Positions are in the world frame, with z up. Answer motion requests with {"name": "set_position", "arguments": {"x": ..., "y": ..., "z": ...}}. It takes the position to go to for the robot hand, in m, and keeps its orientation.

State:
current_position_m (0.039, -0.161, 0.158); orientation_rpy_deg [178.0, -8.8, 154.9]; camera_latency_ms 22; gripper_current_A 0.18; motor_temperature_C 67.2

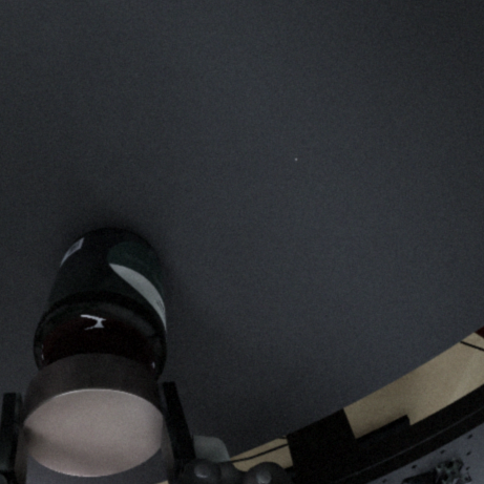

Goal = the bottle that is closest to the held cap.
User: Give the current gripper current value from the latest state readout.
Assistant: 0.18 A

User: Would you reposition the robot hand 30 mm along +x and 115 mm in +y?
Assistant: {"name": "set_position", "arguments": {"x": 0.069, "y": -0.046, "z": 0.158}}
